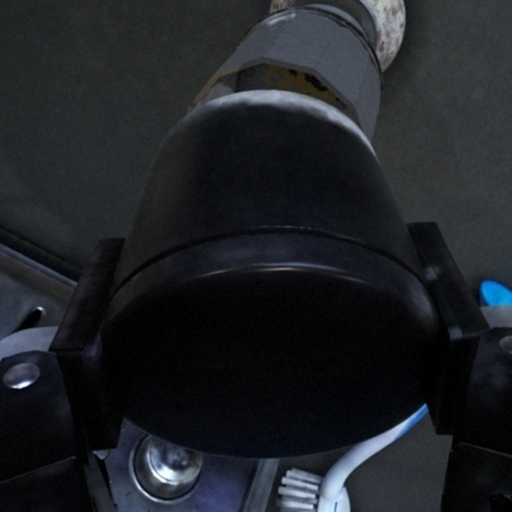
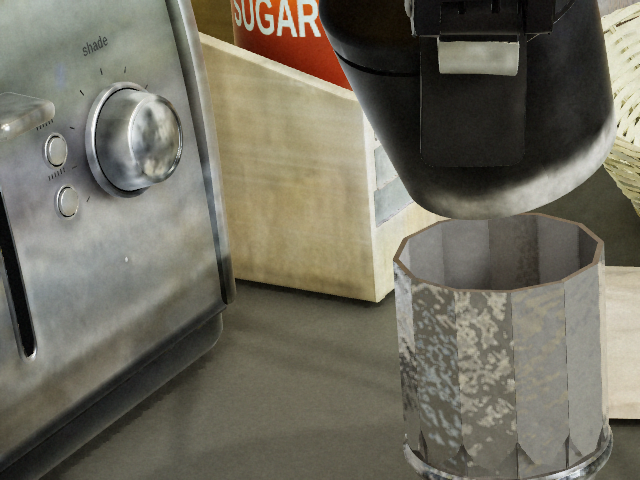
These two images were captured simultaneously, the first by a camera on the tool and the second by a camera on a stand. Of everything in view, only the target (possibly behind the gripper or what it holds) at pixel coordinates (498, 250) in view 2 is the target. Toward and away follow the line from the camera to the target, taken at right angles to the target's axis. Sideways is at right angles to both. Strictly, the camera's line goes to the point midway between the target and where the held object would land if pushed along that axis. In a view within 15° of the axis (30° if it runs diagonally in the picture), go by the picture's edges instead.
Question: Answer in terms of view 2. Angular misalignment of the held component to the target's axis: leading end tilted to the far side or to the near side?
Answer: far side
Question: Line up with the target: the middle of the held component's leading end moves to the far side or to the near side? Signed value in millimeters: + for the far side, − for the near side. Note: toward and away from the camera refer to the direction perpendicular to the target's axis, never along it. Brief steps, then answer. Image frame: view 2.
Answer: View 2: leading end at (510, 153), target at (498, 250)
View 1: leading end at (265, 185), target at (273, 152)
Let g be the gap along the axis, d the offset away from view 2's camera, and s the offset to the right in view 2
s ≈ 3.7 mm
In view 2 it looks 21.9 mm out along the axis: 0.92 g + 0.39 d = 21.9
In view 1 it looks 1.7 mm across the axis (right is positive): -0.91 d - 0.42 s = 1.7
Solving: g = 25.3 mm, d = -3.6 mm
=> 3.6
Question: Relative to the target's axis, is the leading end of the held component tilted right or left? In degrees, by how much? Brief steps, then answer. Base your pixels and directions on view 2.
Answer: Leading end at (510, 153)
10 mm back along its center line: (498, 118)
If it were straight, that would be at (508, 112)
The difference has a component of 10.3 px left
At about 4.44 px/mm, that's 10.3 / 4.44 = 2.3 mm
Its rear end leans asin(2.3 / 10) = 13° that way, so its leading end points right
=> 13° right
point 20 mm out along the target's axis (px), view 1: (255, 187)
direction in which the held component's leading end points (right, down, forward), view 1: [-0.02, -0.74, 0.68]
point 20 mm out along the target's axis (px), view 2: (494, 170)
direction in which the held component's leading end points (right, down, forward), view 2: [0.32, 0.78, 0.55]
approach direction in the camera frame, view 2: [0.07, 0.92, 0.38]
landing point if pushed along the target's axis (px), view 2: (514, 255)
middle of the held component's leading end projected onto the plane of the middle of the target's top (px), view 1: (287, 140)
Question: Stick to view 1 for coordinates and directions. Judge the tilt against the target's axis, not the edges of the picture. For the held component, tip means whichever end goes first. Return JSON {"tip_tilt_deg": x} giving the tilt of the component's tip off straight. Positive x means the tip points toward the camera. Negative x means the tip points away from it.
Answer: {"tip_tilt_deg": 7}
